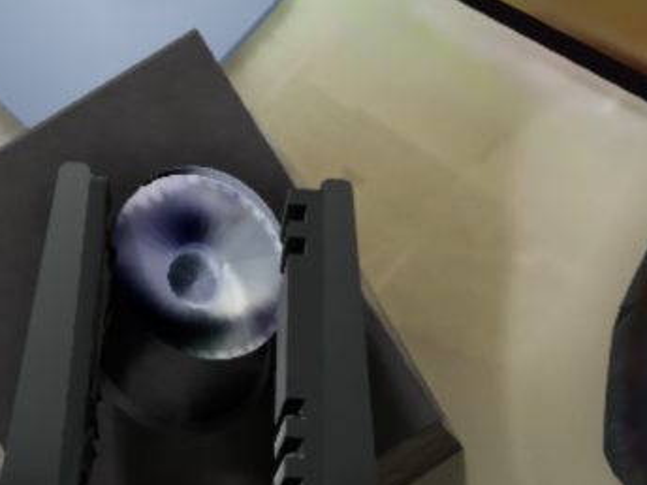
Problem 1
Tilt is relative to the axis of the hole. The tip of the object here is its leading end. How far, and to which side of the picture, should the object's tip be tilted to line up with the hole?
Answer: 2° to the left

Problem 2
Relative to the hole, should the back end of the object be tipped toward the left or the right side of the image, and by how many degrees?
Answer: Toward the right side, 2 degrees

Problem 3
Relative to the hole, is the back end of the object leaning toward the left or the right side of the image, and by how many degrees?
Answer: Toward the left side, 2 degrees

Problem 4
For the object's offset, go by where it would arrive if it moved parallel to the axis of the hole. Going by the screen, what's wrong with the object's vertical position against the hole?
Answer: It's high

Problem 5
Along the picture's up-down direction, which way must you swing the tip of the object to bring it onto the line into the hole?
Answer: Downward

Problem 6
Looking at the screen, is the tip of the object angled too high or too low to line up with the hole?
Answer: Too high

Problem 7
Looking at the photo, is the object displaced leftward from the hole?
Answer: No
